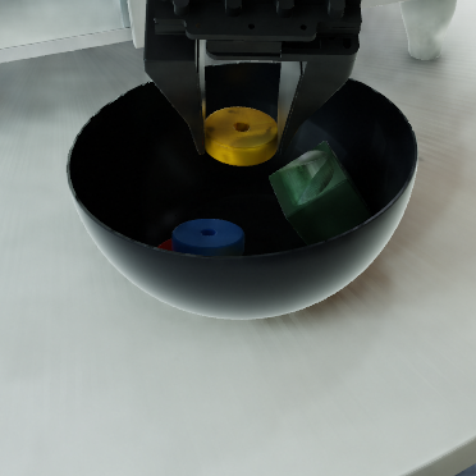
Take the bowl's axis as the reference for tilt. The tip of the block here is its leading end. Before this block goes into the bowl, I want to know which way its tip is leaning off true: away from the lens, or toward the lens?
Away from the lens
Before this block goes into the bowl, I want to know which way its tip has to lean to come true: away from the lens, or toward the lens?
Toward the lens
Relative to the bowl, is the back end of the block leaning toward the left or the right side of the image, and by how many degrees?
Toward the right side, 7 degrees
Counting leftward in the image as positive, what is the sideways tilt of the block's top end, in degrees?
-7°
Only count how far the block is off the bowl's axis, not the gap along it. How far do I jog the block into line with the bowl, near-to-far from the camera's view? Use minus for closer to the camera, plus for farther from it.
+8 mm
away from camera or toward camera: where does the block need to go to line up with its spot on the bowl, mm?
away from camera, 8 mm
